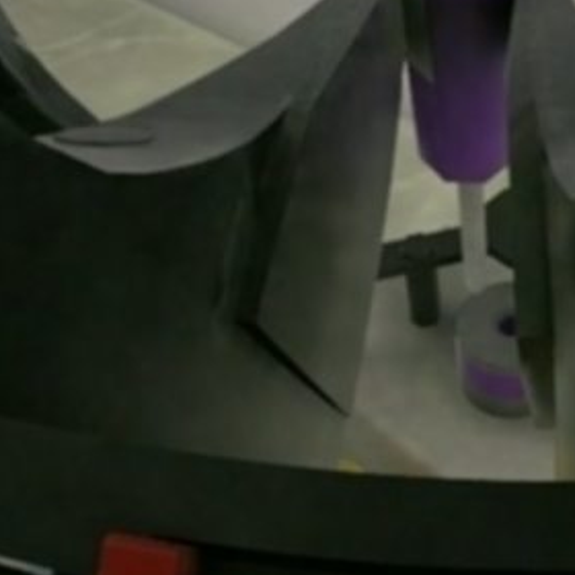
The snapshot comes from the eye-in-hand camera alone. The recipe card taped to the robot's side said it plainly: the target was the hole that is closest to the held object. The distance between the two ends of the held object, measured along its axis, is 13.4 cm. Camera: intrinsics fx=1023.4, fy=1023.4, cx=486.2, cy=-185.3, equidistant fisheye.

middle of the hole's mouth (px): (511, 322)
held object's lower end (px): (476, 288)
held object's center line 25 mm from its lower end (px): (474, 246)
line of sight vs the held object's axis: 22°
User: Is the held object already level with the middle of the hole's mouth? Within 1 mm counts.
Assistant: no
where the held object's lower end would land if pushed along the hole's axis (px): (478, 326)
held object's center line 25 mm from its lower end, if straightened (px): (473, 217)
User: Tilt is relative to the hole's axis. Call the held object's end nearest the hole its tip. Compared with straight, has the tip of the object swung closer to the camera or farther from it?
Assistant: farther
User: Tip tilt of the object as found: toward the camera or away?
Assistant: As found, the tip is tilted 18° away from the camera.
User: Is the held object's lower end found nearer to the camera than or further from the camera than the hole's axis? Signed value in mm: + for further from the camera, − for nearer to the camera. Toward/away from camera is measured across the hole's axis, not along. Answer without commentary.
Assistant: -0.8
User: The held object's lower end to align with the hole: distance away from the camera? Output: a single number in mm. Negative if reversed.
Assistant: 0.8
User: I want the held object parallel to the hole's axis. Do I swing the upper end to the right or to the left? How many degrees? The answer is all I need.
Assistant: 0°
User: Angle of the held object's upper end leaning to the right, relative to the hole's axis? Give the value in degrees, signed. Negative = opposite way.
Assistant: 0
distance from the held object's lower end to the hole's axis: 8.3 mm
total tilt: 18°
